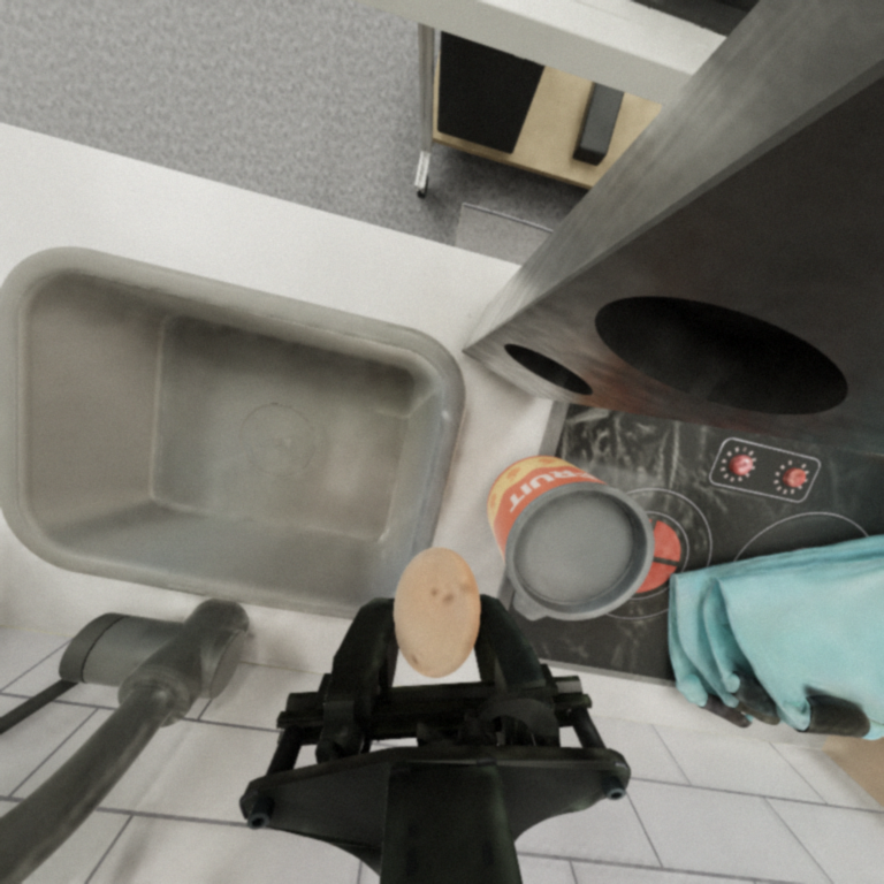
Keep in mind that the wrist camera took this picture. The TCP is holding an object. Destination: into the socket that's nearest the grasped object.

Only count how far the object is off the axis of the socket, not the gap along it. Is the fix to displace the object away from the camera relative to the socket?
No
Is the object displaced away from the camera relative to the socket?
Yes
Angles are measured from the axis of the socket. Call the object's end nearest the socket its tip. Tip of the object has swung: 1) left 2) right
1
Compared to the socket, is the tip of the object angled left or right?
Left.
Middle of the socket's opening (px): [546, 370]
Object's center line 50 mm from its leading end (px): [435, 657]
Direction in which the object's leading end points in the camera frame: [0.04, -0.99, -0.15]
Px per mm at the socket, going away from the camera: 0.6
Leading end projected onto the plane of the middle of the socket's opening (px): [545, 377]
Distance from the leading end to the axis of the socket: 12.4 mm
